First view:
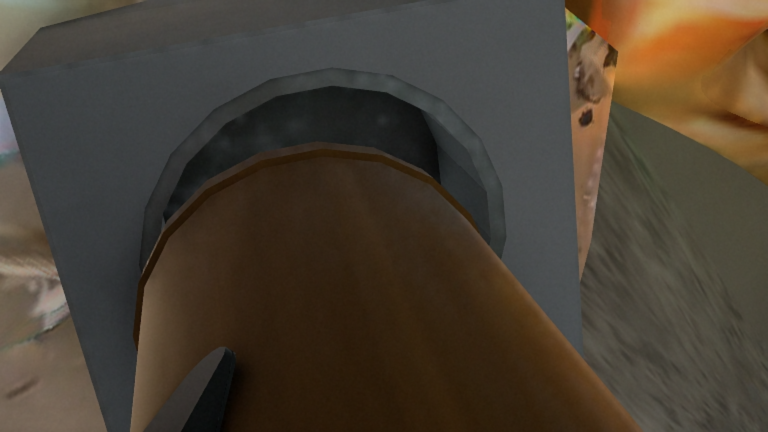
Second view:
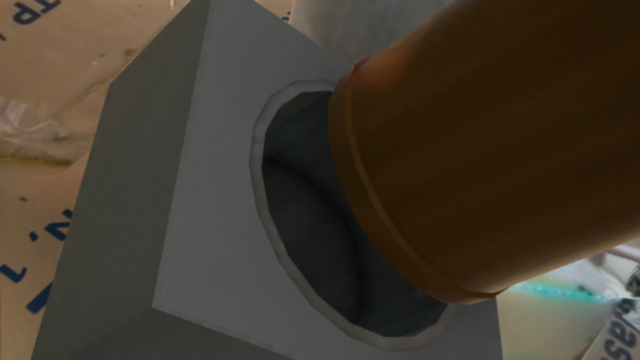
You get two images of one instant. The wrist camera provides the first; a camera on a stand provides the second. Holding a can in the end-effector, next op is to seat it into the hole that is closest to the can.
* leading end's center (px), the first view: (316, 304)
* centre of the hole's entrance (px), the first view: (331, 250)
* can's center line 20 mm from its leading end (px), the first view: (331, 353)
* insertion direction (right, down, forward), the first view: [-0.23, -0.35, 0.91]
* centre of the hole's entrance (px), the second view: (368, 206)
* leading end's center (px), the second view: (419, 180)
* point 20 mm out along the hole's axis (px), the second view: (424, 176)
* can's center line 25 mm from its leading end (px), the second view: (496, 139)
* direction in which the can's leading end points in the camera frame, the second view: [-0.68, 0.41, 0.61]
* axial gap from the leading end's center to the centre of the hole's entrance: 13.3 mm
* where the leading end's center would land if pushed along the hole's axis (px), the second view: (384, 200)
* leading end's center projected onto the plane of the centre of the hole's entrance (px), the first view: (307, 278)

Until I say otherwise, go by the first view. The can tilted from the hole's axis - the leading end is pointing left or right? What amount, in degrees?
1.2° right

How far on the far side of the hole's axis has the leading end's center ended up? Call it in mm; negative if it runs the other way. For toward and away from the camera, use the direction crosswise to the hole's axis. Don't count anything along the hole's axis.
3.9

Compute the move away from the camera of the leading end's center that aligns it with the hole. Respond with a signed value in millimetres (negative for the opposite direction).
-3.9

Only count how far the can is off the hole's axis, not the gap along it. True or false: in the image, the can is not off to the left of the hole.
False

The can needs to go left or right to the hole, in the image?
Right

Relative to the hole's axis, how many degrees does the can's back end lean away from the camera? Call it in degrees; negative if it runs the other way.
0.2

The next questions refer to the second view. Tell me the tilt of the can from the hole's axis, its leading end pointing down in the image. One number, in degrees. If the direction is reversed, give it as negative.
-0.5

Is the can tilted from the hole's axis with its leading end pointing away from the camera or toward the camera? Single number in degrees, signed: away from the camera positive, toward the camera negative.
-1.1
